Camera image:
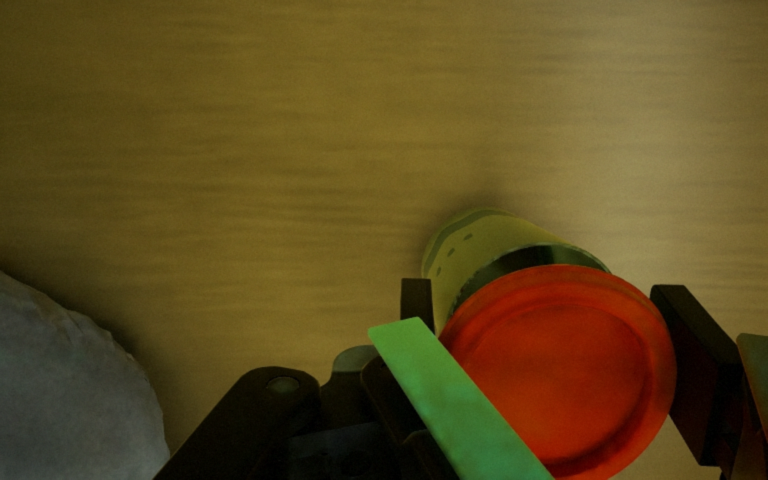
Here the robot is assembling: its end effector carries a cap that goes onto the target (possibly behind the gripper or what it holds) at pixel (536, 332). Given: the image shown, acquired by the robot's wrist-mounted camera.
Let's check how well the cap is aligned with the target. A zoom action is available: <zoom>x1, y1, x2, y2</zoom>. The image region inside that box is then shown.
<zoom>338, 50, 768, 480</zoom>
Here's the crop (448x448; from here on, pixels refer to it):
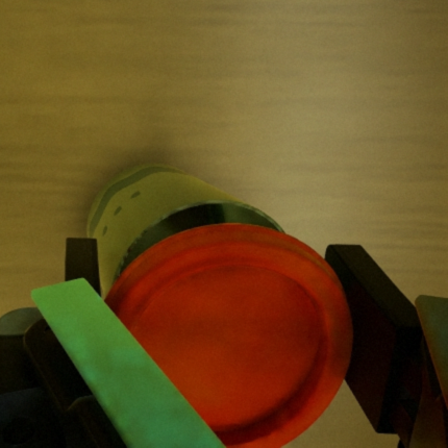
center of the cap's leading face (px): [220, 341]
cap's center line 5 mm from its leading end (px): [225, 353]
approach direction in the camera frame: [-0.07, -0.26, 0.96]
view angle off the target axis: 28°
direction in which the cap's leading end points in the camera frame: [0.00, -0.32, 0.95]
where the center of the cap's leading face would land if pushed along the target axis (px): [193, 299]
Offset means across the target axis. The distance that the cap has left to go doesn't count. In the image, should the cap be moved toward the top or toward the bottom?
Top
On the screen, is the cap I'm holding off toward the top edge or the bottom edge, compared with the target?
bottom
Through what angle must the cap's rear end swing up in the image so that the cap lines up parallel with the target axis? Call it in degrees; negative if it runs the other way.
4
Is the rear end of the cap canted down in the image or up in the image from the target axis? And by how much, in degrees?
4° down
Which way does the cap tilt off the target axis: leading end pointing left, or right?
right
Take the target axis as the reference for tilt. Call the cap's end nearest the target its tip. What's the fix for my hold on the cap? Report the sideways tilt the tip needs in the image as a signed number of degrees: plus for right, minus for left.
-4°
